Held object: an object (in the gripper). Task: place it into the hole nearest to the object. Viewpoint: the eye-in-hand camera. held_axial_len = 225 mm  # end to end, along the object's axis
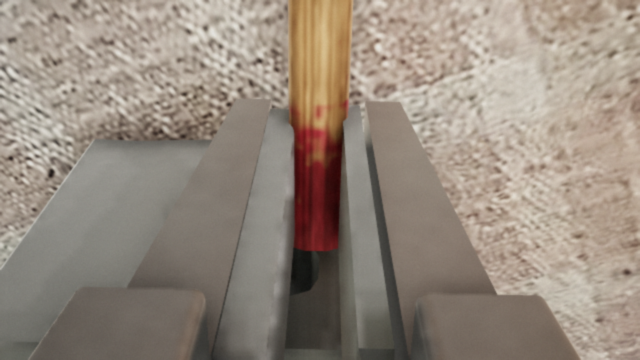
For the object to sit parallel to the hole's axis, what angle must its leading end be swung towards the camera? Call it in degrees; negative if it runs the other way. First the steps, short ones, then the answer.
Leading end at [315, 240]
20 mm back along its center line: [318, 93]
If it were straight, that would be at [316, 91]
The difference has a component of 1.9 px closer to the camera
At about 3.75 px/mm, that's 1.9 / 3.75 = 0.5 mm
Its back end leans asin(0.5 / 20) = 1° that way, so its leading end points farther from the camera
So: 1
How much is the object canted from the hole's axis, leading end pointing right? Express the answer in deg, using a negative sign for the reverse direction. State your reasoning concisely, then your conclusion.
Leading end at [315, 240]
20 mm back along its center line: [318, 93]
If it were straight, that would be at [316, 91]
The difference has a component of 2.1 px right
At about 9.29 px/mm, that's 2.1 / 9.29 = 0.2 mm
Its back end leans asin(0.2 / 20) = 1° that way, so its leading end points left
So: -1
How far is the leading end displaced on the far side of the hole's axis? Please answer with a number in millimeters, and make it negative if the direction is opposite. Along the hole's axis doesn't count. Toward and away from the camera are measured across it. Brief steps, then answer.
Leading end at [315, 240], hole at [276, 266]
Gap along the axis ≈ 5.7 mm
Pushed straight in, it lands at [315, 275]
Its miss has a component of 10.3 px closer to the camera
Scale that way ≈ 4.94 px/mm
Offset = 10.3 / 4.94 = 2.1 mm
So: -2.1
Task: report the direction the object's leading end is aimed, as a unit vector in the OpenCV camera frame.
[-0.02, 0.84, 0.54]
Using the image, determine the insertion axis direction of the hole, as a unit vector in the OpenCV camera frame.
[-0.01, 0.85, 0.52]
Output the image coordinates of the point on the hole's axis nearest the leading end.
[274, 231]
